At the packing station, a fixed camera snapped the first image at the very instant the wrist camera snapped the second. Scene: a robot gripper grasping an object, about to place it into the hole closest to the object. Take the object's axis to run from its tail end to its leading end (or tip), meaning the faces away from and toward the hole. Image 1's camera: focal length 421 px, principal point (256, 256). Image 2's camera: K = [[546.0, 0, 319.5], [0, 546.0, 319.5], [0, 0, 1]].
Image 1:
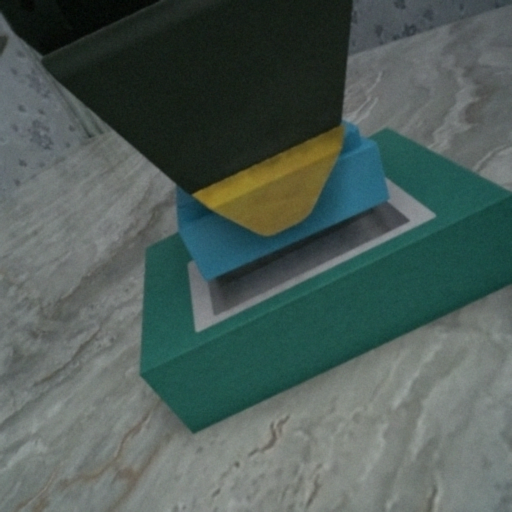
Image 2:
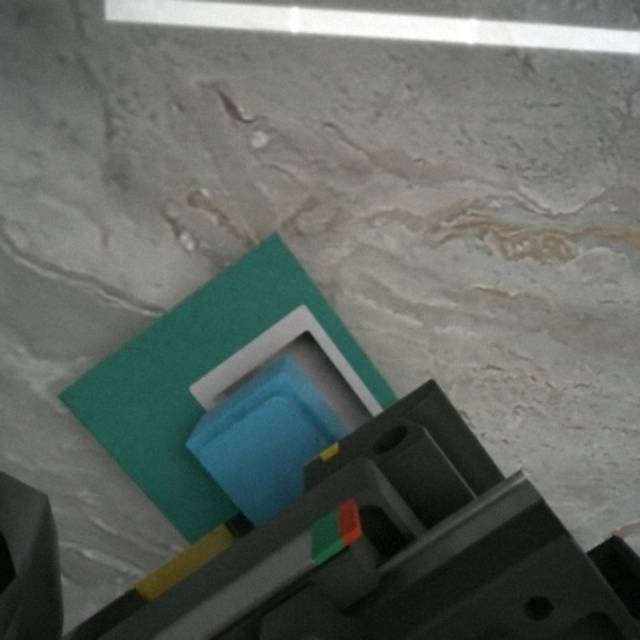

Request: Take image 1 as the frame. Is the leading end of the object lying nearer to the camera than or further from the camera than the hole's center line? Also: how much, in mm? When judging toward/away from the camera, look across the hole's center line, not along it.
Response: Further, 6 mm
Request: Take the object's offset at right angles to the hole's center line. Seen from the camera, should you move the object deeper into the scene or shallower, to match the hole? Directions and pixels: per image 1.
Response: Shallower
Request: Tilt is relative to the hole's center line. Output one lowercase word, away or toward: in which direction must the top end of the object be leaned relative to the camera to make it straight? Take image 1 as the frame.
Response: toward
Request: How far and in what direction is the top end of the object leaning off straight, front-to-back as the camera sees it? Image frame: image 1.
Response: 4° away from the camera
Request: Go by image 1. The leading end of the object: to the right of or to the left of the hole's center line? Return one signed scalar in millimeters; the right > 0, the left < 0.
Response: 0
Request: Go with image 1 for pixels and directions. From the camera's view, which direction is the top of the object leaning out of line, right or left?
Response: Right
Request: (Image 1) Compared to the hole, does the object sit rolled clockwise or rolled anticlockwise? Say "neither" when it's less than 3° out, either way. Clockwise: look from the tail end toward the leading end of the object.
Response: neither
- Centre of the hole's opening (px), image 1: (295, 242)
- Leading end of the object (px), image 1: (285, 221)
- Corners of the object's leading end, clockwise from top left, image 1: (197, 240), (351, 171), (391, 199), (205, 282)
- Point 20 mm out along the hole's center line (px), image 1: (273, 194)
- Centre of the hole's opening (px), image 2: (326, 449)
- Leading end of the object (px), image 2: (311, 469)
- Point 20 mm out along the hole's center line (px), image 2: (333, 480)
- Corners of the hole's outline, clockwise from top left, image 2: (211, 398), (307, 328), (433, 496), (343, 559)
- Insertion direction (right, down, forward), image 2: [-0.08, -0.19, 0.98]
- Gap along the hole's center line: 6 mm
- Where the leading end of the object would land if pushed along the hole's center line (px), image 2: (310, 460)
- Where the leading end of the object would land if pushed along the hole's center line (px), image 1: (290, 234)
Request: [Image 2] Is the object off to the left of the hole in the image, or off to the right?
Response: It's off to the left.
